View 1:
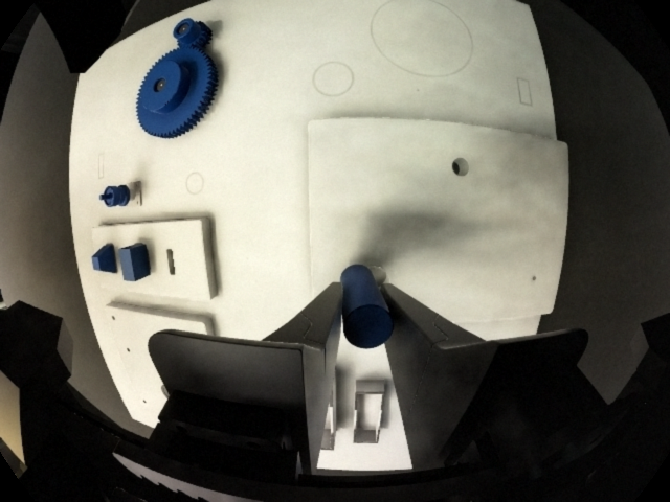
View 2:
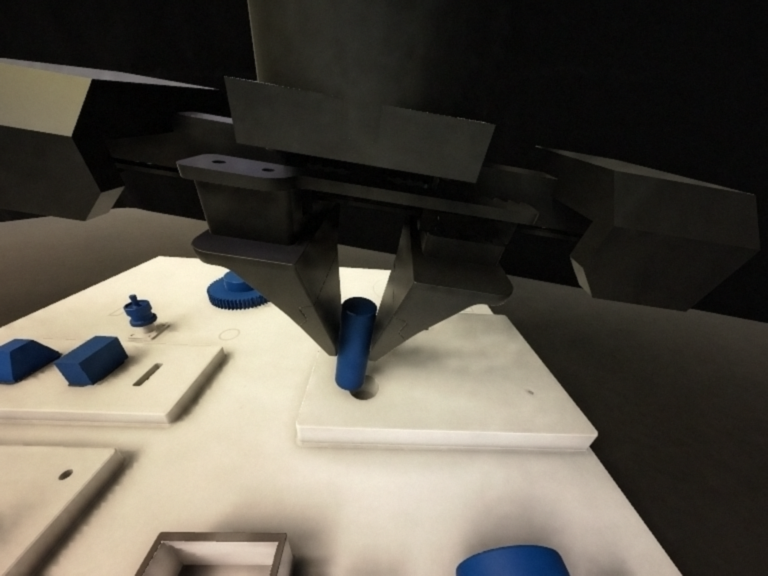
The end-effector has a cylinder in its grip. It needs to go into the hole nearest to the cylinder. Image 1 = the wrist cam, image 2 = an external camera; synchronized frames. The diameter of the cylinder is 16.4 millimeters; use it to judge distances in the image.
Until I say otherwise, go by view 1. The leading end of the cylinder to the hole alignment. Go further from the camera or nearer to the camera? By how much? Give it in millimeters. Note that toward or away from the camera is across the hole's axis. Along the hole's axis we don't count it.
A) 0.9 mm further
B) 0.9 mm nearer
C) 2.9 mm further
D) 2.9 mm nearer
C
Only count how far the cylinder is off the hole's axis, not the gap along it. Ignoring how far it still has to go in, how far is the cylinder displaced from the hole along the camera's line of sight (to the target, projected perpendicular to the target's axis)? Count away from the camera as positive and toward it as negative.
-2.9 mm
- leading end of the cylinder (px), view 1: (356, 279)
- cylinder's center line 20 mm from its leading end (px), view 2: (353, 352)
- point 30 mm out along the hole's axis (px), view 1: (376, 306)
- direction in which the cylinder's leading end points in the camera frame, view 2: [-0.16, 0.87, 0.47]
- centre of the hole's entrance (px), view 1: (372, 282)
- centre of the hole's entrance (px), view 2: (363, 386)
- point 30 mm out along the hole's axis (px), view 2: (365, 345)
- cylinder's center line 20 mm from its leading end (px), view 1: (360, 295)
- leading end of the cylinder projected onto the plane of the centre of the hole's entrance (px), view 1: (356, 278)
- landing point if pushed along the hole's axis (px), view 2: (349, 382)
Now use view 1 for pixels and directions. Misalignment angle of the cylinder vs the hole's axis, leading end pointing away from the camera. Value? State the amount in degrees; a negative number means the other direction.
-1
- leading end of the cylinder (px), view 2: (349, 378)
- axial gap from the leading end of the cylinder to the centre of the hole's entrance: 3.2 mm
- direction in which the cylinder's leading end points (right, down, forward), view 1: [0.00, -0.21, 0.98]
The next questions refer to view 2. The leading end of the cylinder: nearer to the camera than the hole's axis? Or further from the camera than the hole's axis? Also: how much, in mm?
2.7 mm further
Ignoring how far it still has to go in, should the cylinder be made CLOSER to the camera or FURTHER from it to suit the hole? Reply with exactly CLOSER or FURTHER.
CLOSER
